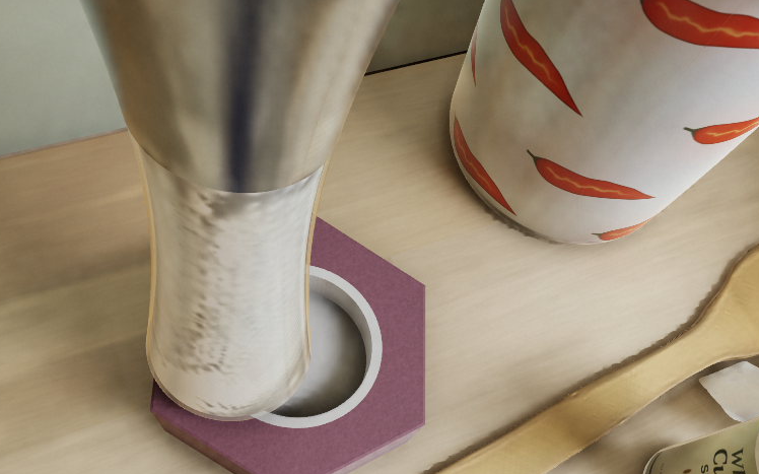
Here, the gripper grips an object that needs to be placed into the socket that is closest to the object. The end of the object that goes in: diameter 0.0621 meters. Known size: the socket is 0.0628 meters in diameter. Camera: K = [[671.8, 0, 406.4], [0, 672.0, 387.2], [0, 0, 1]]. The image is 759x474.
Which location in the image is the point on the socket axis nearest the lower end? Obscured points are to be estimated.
(298, 334)

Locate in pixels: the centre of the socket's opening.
(297, 343)

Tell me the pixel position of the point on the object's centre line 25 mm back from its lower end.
(231, 317)

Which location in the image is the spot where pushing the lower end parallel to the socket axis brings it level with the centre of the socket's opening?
(232, 354)

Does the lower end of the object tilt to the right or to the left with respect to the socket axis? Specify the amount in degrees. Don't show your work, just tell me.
3 degrees left

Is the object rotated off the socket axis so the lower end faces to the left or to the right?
left

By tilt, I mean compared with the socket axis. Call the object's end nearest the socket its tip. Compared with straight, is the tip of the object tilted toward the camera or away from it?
The tip is tilted 6° toward the camera.

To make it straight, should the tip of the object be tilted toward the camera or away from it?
The tip should be tilted 6° away from the camera.

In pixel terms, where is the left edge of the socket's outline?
(217, 342)

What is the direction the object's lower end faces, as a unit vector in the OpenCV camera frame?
[-0.24, 0.36, 0.90]

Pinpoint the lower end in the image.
(231, 346)

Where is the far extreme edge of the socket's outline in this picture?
(295, 272)

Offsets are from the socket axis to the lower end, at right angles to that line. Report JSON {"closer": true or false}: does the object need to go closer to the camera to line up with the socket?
{"closer": false}

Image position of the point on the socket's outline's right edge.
(372, 343)

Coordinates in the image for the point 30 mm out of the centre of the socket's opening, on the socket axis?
(300, 316)

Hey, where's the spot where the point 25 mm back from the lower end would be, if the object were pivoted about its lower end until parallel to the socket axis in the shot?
(227, 323)
